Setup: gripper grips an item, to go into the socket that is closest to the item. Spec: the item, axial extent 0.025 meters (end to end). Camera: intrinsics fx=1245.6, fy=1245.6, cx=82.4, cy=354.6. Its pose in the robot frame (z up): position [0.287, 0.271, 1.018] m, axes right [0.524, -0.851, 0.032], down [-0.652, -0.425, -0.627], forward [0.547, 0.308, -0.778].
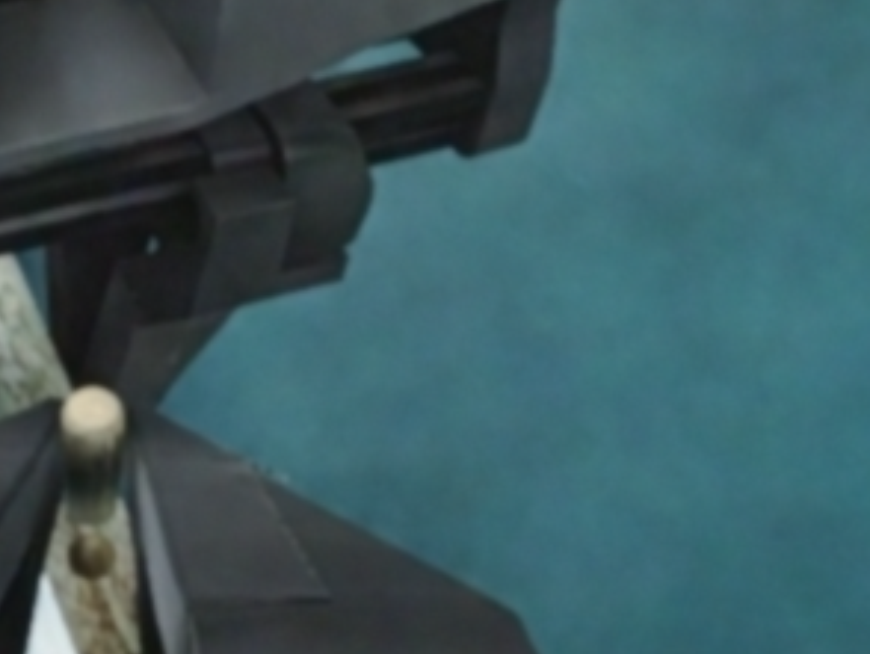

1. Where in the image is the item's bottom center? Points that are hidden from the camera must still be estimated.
[90, 509]
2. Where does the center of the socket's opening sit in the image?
[92, 555]
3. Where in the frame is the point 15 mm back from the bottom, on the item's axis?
[92, 449]
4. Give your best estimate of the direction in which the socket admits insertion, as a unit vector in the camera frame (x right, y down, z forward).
[-0.03, 0.63, 0.78]
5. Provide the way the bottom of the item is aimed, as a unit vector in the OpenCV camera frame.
[-0.01, 0.63, 0.78]
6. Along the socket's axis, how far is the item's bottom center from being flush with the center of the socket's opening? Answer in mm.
17 mm
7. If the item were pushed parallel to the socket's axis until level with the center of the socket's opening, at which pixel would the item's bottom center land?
[86, 568]
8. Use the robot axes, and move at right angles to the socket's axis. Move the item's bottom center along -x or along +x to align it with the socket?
+x
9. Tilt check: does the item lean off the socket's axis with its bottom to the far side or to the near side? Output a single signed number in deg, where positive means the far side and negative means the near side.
0
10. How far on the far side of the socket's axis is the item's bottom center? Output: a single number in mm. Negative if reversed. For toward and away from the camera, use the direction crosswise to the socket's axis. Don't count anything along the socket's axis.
-2
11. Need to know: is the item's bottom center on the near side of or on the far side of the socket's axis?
Near side
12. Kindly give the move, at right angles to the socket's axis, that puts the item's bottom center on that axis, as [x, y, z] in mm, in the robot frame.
[2.4, 0.5, 0.0]
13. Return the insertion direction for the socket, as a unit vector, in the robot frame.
[0.00, 0.00, -1.00]
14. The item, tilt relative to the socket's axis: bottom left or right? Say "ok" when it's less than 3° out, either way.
ok
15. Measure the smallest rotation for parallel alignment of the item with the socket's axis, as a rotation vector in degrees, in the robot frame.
[1, 1, 0]
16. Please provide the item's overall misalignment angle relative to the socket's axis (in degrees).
1
